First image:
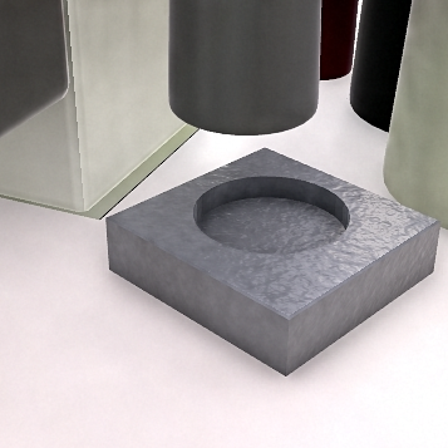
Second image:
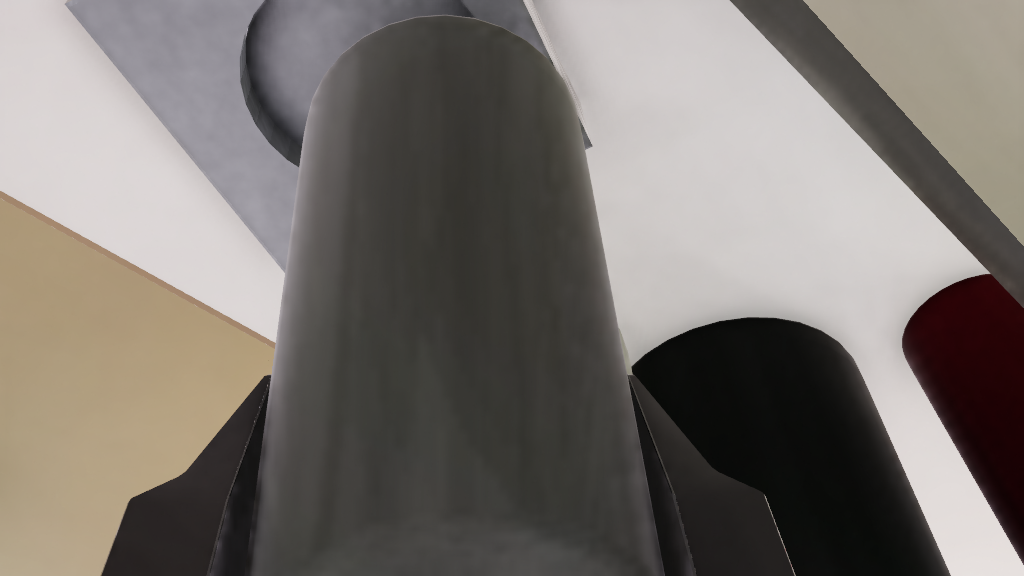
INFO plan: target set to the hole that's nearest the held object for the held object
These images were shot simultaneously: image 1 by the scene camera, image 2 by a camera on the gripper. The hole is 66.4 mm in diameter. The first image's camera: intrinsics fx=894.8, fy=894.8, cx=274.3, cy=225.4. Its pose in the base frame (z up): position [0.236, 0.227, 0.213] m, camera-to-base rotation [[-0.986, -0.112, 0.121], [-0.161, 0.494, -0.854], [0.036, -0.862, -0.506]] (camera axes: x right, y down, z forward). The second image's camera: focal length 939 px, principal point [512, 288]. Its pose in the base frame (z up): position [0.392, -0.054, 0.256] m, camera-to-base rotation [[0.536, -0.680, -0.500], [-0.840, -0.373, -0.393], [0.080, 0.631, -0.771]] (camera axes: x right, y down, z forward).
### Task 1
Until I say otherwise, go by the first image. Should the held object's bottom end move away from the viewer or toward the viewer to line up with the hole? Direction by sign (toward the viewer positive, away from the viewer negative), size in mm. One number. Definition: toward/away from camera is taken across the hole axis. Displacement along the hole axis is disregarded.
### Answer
15.3
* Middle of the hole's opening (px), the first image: [271, 212]
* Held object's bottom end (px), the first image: [243, 105]
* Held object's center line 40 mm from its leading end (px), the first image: [245, 11]
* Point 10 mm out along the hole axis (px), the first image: [272, 191]
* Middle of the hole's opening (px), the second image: [369, 83]
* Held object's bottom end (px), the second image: [444, 141]
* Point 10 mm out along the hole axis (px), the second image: [367, 101]
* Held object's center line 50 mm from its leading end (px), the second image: [448, 276]
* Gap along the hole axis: 41.6 mm
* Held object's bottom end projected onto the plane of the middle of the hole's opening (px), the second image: [440, 60]
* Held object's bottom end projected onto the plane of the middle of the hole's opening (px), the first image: [241, 194]
